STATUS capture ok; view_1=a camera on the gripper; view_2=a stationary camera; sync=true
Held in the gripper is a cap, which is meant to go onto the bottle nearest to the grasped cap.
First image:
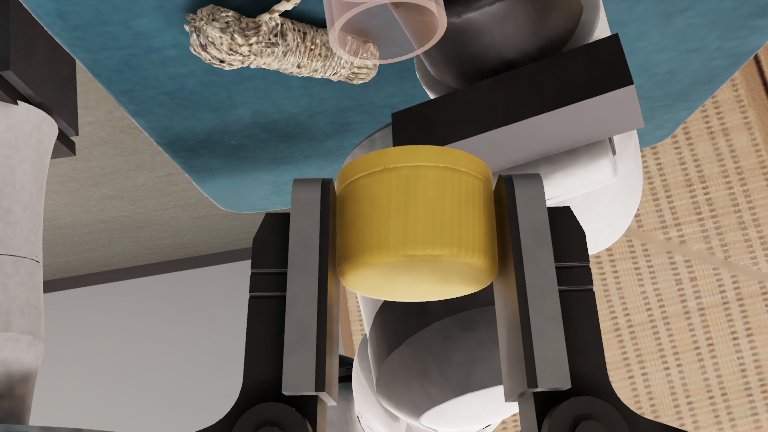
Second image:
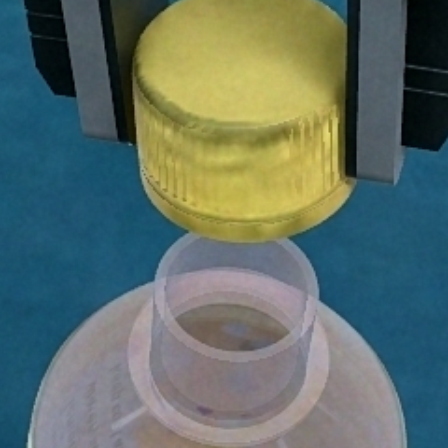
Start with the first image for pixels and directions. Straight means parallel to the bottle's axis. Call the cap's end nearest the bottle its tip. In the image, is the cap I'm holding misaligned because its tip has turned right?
Yes
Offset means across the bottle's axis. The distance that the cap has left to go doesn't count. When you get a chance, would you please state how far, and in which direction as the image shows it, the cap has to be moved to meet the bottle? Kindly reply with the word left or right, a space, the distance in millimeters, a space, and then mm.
right 0.6 mm
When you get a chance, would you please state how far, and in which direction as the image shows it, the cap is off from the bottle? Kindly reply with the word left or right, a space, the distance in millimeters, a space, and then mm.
left 0.6 mm
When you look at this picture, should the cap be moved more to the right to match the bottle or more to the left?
right
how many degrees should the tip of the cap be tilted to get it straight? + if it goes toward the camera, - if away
+8°
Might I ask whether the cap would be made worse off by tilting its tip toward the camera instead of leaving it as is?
No
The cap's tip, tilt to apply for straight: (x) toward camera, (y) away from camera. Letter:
x
